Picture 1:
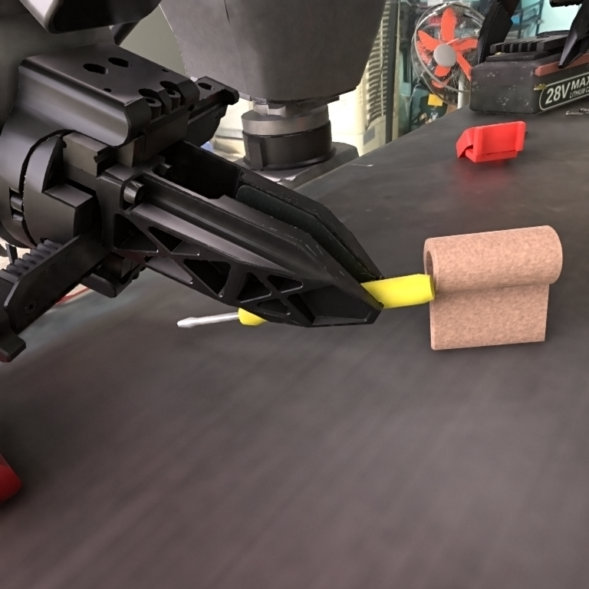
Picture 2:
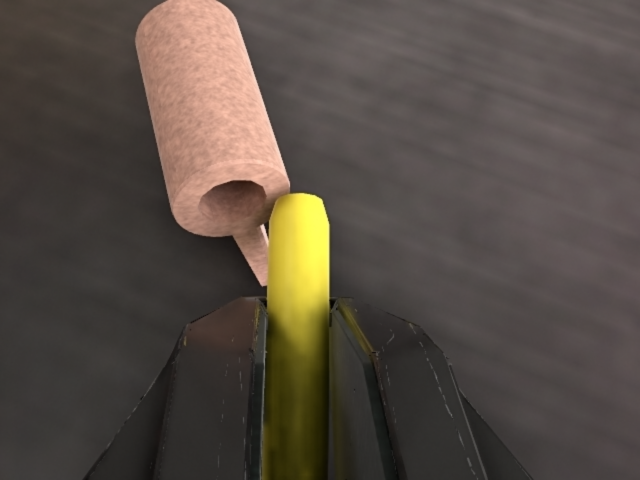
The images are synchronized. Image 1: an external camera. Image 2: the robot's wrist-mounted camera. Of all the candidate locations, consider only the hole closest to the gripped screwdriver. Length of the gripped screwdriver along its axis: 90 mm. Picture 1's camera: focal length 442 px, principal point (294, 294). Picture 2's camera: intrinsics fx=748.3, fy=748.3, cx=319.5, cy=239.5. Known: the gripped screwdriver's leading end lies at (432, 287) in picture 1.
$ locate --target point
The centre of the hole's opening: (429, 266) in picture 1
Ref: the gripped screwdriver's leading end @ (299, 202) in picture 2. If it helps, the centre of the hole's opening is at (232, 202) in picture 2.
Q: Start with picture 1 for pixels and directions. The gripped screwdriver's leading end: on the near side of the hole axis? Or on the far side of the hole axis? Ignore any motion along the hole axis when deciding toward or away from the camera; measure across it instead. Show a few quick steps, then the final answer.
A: Picture 1: leading end at (432, 287), hole at (429, 266)
Picture 2: leading end at (299, 202), hole at (232, 202)
Let g be the gap along the axis, d the offset away from picture 1's camera, and s the offset downward in picture 1
s ≈ 5.9 mm
In picture 1 it looks -0.2 mm out along the axis: 0.98 g + 0.2 d = -0.2
In picture 2 it looks 9.0 mm across the axis (right is positive): -0.91 d + 0.41 s = 9.0
Solving: g = 1.3 mm, d = -7.2 mm
Final answer: near side
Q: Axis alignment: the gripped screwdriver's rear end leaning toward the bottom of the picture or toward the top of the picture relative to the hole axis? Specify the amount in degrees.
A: 3° down
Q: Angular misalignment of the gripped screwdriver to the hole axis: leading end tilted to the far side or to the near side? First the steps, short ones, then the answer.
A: If it were straight, the gripped screwdriver would be seen about 78° from end-on
It's seen about 98° from end-on
Its rear end leans 98 - 78 = 20° to the far side, so its leading end points to the near side
Final answer: near side
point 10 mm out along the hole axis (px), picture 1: (395, 270)
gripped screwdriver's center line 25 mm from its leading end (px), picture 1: (347, 299)
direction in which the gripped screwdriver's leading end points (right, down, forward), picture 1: [0.89, -0.14, -0.43]
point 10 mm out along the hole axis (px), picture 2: (248, 262)
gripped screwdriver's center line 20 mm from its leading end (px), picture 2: (297, 343)
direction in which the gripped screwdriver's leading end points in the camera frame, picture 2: [0.00, -0.94, 0.34]
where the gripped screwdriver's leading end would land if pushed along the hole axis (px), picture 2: (297, 195)
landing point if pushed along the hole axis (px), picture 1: (437, 286)
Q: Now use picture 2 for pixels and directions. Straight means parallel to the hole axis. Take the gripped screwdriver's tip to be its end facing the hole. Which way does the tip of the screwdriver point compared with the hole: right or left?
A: Right
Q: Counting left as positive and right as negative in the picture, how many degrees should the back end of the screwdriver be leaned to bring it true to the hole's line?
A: -17°
